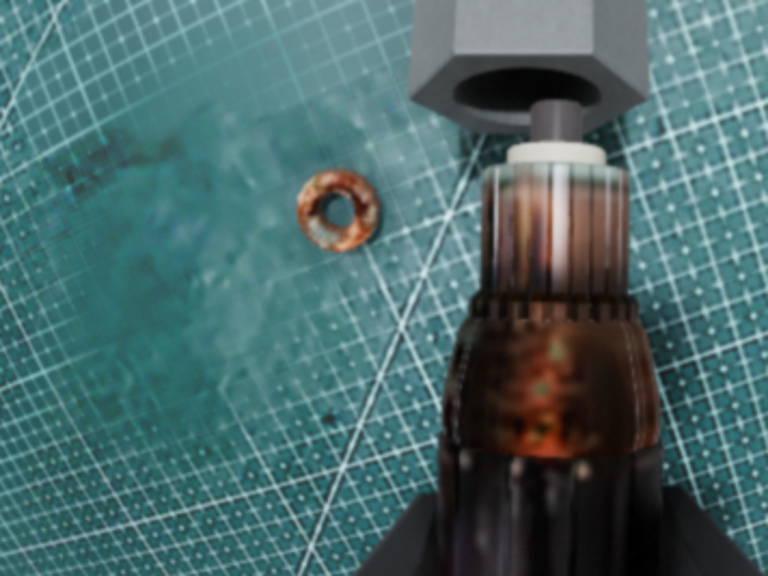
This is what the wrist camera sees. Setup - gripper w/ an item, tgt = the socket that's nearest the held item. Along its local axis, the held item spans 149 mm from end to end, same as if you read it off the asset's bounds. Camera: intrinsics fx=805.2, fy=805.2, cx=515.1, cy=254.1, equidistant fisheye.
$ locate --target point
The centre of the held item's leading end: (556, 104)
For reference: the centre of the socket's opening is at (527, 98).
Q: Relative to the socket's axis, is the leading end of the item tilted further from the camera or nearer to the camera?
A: Nearer
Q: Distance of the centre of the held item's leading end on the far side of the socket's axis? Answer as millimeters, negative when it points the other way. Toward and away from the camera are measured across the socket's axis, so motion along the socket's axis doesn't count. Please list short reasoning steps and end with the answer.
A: Leading end at (556, 104), socket at (527, 98)
Gap along the axis ≈ 2.5 mm
Pushed straight in, it lands at (557, 86)
Its miss has a component of 12.6 px nearer to the camera
Scale that way ≈ 2.85 px/mm
Offset = 12.6 / 2.85 = 4.4 mm
Answer: -4.4
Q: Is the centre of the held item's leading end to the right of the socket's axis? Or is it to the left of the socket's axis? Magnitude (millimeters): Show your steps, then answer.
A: Leading end at (556, 104), socket at (527, 98)
Gap along the axis ≈ 2.5 mm
Pushed straight in, it lands at (557, 86)
Its miss has a component of 28.9 px to the right
Scale that way ≈ 7.42 px/mm
Offset = 28.9 / 7.42 = 3.9 mm
Answer: Right, 3.9 mm
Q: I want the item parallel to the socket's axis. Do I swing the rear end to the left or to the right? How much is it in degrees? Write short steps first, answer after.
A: Leading end at (556, 104)
50 mm back along its center line: (550, 484)
If it were straight, that would be at (550, 496)
The difference has a component of 0.6 px to the right
At about 7.91 px/mm, that's 0.6 / 7.91 = 0.1 mm
Its rear end leans asin(0.1 / 50) = 0° that way
Answer: 0°
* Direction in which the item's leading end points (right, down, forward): [0.02, -1.00, 0.03]
